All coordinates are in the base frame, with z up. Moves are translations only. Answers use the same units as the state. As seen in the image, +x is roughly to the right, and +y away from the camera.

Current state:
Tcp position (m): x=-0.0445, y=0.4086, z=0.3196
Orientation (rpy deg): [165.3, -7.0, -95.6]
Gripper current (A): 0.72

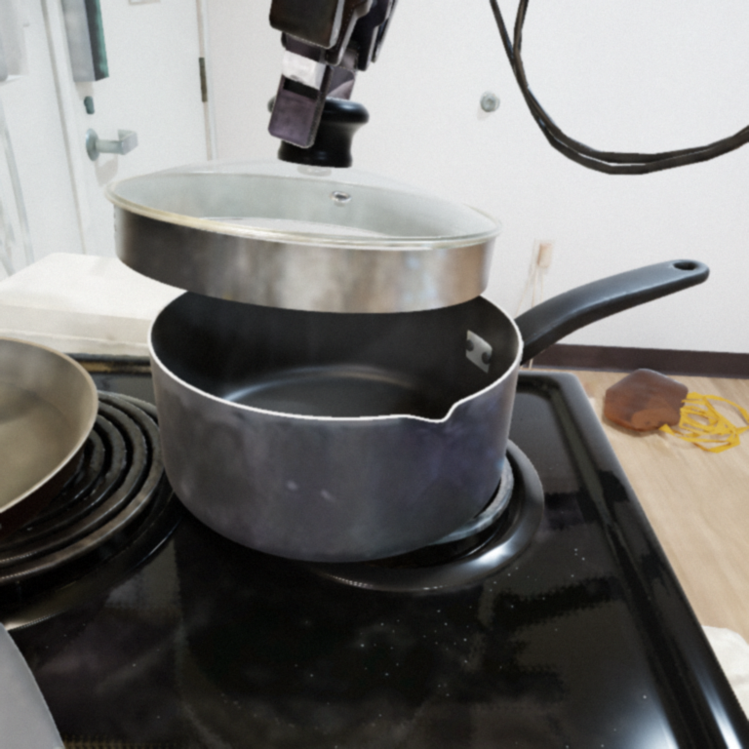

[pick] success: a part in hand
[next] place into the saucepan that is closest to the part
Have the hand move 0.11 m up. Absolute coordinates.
x=-0.0445, y=0.4086, z=0.4296
